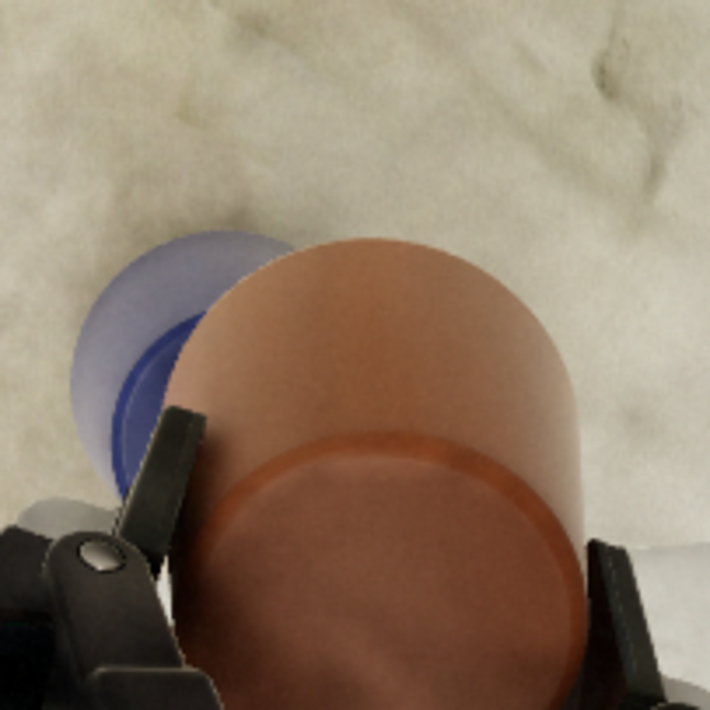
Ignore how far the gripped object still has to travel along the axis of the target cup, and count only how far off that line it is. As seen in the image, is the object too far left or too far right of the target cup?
Too far right
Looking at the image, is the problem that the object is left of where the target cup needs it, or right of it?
It's right of it.
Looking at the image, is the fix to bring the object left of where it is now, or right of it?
The fix is to bring it left.
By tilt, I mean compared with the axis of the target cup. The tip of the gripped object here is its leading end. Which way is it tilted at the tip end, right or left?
right
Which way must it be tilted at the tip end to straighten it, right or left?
left
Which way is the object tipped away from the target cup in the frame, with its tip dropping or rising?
rising
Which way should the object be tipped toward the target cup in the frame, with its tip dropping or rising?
dropping
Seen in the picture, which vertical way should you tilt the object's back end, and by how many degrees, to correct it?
Up, 6°
